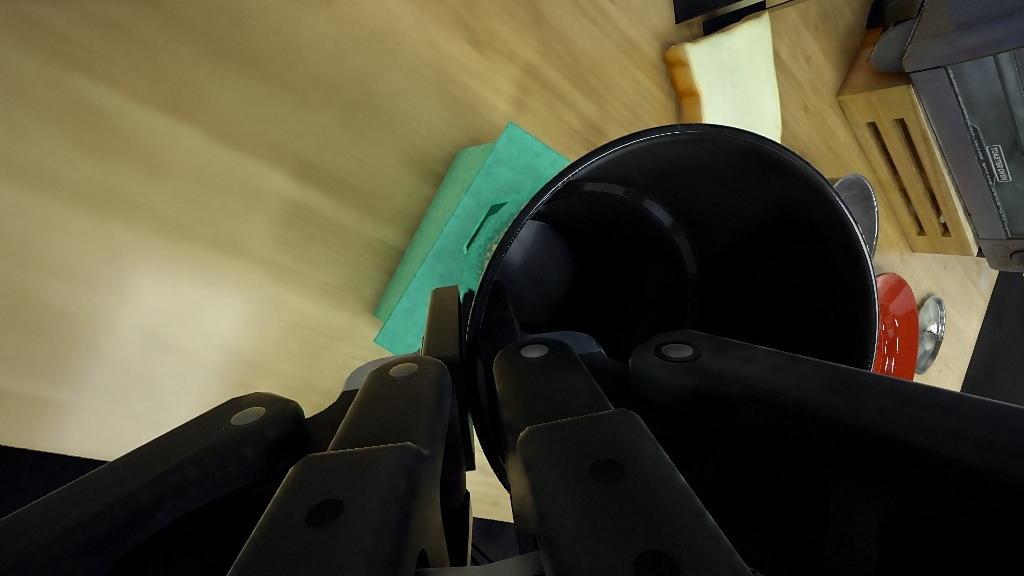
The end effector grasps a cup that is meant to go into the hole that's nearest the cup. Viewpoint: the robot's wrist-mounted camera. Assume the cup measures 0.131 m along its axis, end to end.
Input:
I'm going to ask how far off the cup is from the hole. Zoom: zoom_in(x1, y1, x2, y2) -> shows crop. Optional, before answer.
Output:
zoom_in(430, 80, 740, 390)
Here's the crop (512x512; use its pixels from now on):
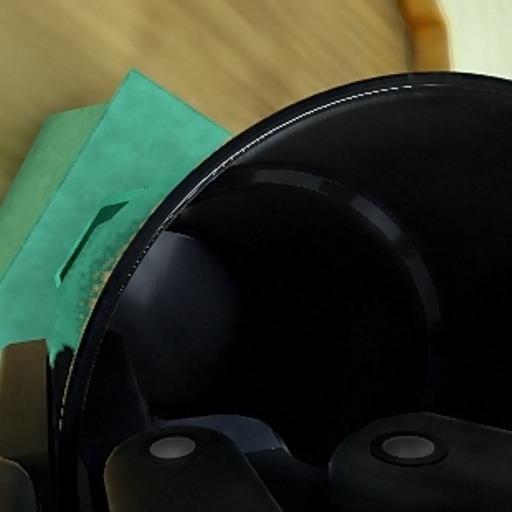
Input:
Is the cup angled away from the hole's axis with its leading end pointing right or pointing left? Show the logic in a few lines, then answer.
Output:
Leading end at (156, 312)
50 mm back along its center line: (210, 341)
If it were straight, that would be at (177, 326)
The difference has a component of 33.4 px right
At about 4.98 px/mm, that's 33.4 / 4.98 = 6.7 mm
Its back end leans asin(6.7 / 50) = 8° that way, so its leading end points left
So: Left
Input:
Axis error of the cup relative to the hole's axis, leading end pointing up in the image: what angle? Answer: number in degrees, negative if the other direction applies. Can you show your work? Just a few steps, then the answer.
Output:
Leading end at (156, 312)
50 mm back along its center line: (210, 341)
If it were straight, that would be at (177, 326)
The difference has a component of 14.8 px down in the image
At about 5.0 px/mm, that's 14.8 / 5.0 = 3.0 mm
Its back end leans asin(3.0 / 50) = 3° that way, so its leading end points up in the image
So: +3
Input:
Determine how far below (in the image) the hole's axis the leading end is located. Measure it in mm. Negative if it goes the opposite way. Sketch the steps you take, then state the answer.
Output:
Leading end at (156, 312), hole at (174, 297)
Gap along the axis ≈ 5.9 mm
Pushed straight in, it lands at (155, 311)
Its miss has a component of 14.6 px down in the image
Scale that way ≈ 3.74 px/mm
Offset = 14.6 / 3.74 = 3.9 mm
So: +3.9
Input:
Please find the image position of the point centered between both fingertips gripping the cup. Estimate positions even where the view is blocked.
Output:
(72, 409)
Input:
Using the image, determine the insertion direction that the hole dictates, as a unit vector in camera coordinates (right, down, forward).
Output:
[-0.06, -0.09, 0.99]
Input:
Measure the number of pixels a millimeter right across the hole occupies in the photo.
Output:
3.7
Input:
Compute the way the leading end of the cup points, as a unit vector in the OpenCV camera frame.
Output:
[-0.19, -0.15, 0.97]
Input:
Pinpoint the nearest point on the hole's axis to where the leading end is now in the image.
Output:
(176, 297)
